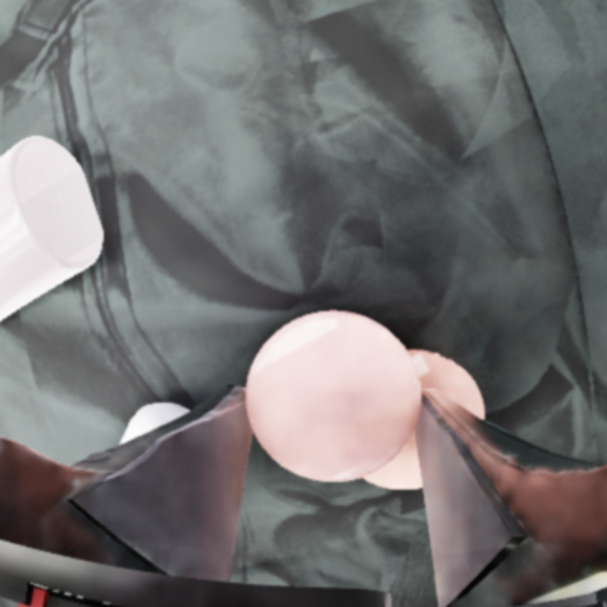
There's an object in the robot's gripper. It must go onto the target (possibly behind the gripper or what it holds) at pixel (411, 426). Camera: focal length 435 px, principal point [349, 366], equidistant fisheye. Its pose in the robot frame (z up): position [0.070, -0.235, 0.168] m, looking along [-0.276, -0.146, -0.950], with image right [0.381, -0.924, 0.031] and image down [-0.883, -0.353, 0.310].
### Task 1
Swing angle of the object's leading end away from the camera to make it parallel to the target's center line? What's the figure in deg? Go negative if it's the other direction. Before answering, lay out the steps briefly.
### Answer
If it were straight, the object would be seen about 22° from end-on
It's seen about 16° from end-on
Its back end leans 22 - 16 = 6° towards the camera, so its leading end points away from the camera
So: -6
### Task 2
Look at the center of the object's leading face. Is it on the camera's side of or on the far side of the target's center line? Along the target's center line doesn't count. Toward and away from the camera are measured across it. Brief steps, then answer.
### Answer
Leading end at [333, 396], target at [411, 426]
Gap along the axis ≈ 7.9 mm
Pushed straight on, it lands at [333, 387]
Its miss has a component of 54.0 px towards the camera
Scale that way ≈ 2.55 px/mm
Offset = 54.0 / 2.55 = 21.2 mm
So: Camera's side
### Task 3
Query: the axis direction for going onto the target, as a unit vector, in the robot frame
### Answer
[0.00, 0.00, -1.00]
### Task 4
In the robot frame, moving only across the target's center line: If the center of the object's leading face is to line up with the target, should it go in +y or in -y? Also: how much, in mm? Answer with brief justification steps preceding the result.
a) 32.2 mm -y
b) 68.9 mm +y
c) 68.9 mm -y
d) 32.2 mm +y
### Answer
Move right ≈ 24.5 mm, along [0.56, -0.83, 0.00]
Move away from the camera ≈ 21.2 mm, along [-0.83, -0.56, 0.00]
y: 24.5 × -0.83 + 21.2 × -0.56 = -32.2 mm
So: a
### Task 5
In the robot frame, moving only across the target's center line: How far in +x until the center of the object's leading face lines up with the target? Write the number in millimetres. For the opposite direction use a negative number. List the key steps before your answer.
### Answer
Move right ≈ 24.5 mm, along [0.56, -0.83, 0.00]
Move away from the camera ≈ 21.2 mm, along [-0.83, -0.56, 0.00]
x: 24.5 × 0.56 + 21.2 × -0.83 = -3.9 mm
So: -3.9
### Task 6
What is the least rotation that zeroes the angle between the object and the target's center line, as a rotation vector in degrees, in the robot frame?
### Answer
[2, -6, 0]
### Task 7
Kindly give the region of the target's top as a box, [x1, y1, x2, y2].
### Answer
[333, 351, 484, 490]
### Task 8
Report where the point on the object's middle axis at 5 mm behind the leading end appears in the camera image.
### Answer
[333, 400]
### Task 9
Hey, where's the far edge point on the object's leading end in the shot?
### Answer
[351, 471]
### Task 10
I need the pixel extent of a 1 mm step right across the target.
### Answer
2.7
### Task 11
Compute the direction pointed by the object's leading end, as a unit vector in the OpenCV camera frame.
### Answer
[-0.04, -0.20, 0.98]
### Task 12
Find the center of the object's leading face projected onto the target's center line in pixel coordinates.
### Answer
[415, 436]
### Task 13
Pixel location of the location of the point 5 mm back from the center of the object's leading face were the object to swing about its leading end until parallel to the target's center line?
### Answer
[333, 401]
